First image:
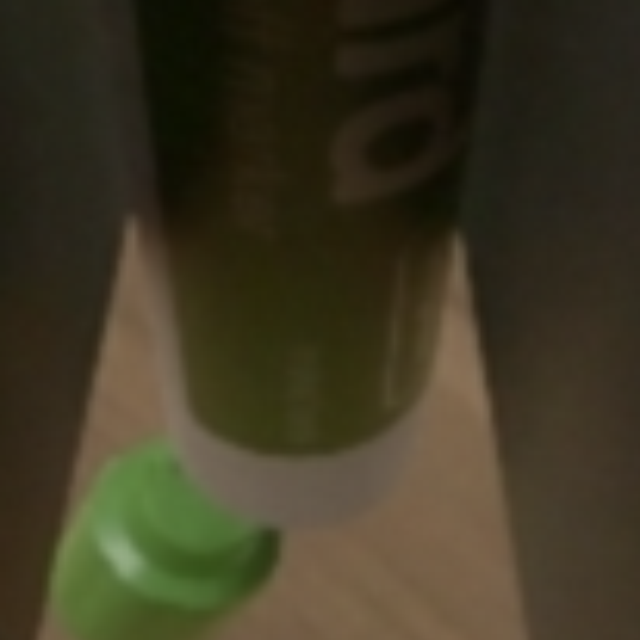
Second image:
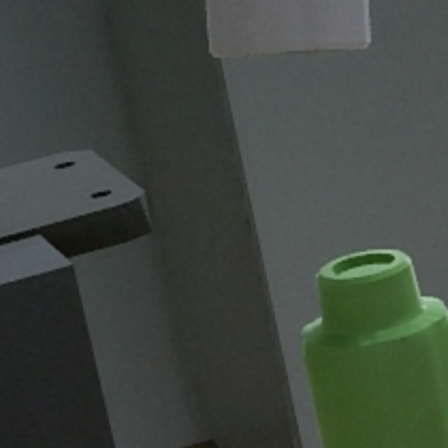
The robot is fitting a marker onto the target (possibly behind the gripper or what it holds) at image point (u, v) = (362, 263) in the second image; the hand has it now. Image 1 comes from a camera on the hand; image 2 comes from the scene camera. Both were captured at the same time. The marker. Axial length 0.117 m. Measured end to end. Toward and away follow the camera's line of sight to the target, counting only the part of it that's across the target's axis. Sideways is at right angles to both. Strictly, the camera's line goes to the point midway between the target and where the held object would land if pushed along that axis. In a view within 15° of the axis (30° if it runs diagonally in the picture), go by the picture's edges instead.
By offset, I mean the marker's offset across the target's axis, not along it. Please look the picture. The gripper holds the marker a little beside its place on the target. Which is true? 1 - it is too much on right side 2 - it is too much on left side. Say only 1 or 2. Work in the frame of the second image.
2
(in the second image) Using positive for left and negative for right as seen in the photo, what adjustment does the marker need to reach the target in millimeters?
-3.1 mm
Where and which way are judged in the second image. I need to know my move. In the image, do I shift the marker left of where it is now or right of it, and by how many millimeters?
Right of it, 3.1 mm
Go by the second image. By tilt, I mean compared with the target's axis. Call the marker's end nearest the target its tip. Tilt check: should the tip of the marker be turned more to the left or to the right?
right
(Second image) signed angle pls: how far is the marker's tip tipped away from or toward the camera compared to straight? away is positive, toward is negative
-14°
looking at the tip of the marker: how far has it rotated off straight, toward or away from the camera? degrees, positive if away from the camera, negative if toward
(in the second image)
-14°
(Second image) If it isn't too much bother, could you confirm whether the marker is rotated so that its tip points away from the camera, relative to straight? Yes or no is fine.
No
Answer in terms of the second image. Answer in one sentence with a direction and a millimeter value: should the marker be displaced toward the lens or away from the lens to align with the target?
It should be displaced 1.3 mm toward the lens.
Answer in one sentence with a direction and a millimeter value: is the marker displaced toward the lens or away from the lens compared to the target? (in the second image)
It is displaced 1.3 mm away from the lens.
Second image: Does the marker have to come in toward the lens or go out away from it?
in
